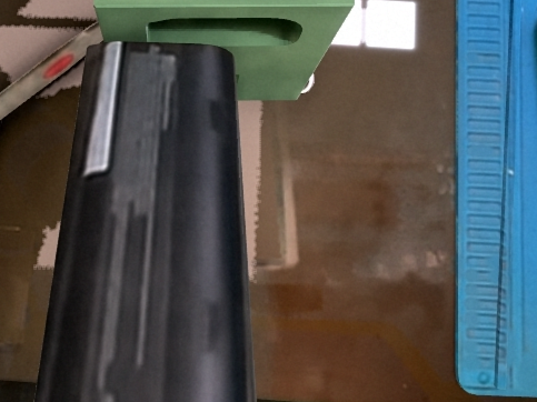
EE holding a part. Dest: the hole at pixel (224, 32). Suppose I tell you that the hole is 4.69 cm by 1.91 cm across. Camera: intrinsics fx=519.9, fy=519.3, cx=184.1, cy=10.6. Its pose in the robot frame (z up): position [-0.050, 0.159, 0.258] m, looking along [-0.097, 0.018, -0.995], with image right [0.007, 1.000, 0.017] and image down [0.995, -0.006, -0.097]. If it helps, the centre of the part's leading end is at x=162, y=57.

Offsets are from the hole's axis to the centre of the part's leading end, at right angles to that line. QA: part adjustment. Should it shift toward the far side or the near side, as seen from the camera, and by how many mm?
Near side, 9 mm

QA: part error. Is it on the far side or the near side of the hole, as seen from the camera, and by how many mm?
Far side, 9 mm

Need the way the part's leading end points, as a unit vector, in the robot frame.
[-0.84, 0.02, -0.54]

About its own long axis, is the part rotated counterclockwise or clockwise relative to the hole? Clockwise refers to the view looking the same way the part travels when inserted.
clockwise

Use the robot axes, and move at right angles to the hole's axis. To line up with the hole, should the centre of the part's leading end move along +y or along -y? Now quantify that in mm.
19 mm +y

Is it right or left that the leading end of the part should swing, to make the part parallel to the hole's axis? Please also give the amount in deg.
1.0° left

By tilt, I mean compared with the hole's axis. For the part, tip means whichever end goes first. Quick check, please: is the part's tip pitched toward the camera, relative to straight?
No

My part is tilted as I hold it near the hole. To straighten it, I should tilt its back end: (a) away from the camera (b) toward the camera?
a

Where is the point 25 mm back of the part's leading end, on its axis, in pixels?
x=159, y=131

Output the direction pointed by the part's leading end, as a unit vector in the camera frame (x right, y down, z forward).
[0.01, -0.79, 0.62]

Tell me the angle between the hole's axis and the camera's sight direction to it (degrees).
63.8

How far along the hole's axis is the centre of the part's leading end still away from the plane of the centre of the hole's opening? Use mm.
3 mm

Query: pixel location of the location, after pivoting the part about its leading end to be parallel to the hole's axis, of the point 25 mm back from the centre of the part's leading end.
x=161, y=136

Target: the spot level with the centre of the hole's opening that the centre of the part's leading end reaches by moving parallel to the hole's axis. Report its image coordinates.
x=162, y=47
